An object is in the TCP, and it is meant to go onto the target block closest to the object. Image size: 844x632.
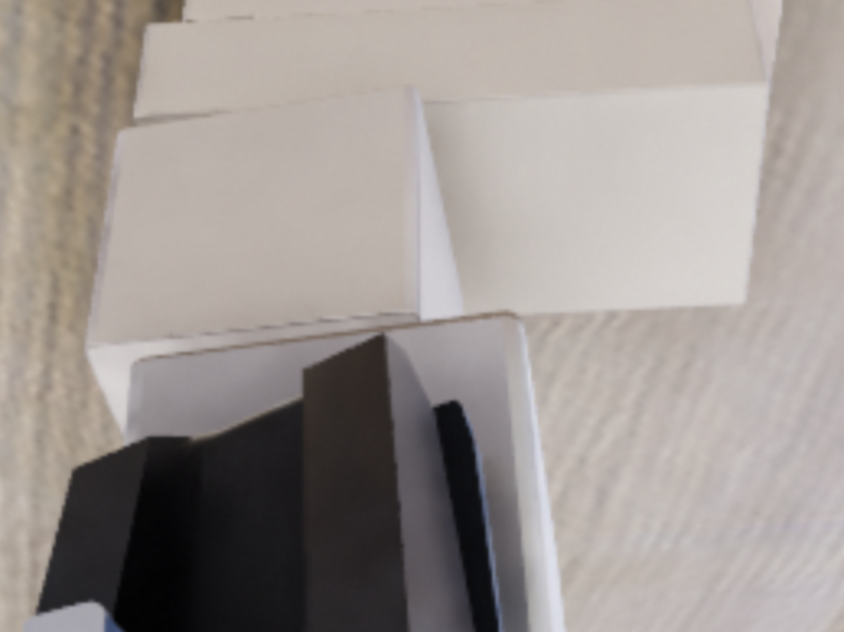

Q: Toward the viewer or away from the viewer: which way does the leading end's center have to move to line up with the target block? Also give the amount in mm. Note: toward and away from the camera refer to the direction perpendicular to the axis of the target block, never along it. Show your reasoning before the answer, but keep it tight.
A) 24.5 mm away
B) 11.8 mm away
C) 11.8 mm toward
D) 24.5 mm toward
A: Leading end at (353, 461), target block at (288, 444)
Gap along the axis ≈ 11.6 mm
Pushed straight on, it lands at (355, 356)
Its miss has a component of 90.5 px toward the viewer
Scale that way ≈ 7.67 px/mm
Offset = 90.5 / 7.67 = 11.8 mm
So: B
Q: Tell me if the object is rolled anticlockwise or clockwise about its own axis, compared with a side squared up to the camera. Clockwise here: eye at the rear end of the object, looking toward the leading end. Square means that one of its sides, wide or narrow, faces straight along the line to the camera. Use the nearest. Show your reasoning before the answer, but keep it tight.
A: Across its leading end, its midline runs from (170, 483) to (540, 438)
Square to the camera, that would run from (164, 462) to (540, 459)
So it's rolled about 10° anticlockwise
So: Anticlockwise
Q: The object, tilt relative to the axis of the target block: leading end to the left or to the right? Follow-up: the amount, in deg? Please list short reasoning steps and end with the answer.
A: Leading end at (353, 461)
10 mm back along its center line: (354, 559)
If it were straight, that would be at (351, 560)
The difference has a component of 2.8 px to the right
At about 13.03 px/mm, that's 2.8 / 13.03 = 0.2 mm
Its rear end leans asin(0.2 / 10) = 1° that way, so its leading end points to the left
So: Left, 1°
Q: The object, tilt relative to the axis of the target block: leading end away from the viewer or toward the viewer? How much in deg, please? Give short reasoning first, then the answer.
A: If it were straight, the object would be seen about 50° from end-on
It's seen about 49° from end-on
Its rear end leans 50 - 49 = 1° toward the viewer, so its leading end points away from the viewer
So: Away, 1°
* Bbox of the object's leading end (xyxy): [118, 301, 557, 593]
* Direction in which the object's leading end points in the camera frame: [-0.03, -0.76, 0.64]
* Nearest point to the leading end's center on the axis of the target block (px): (283, 547)
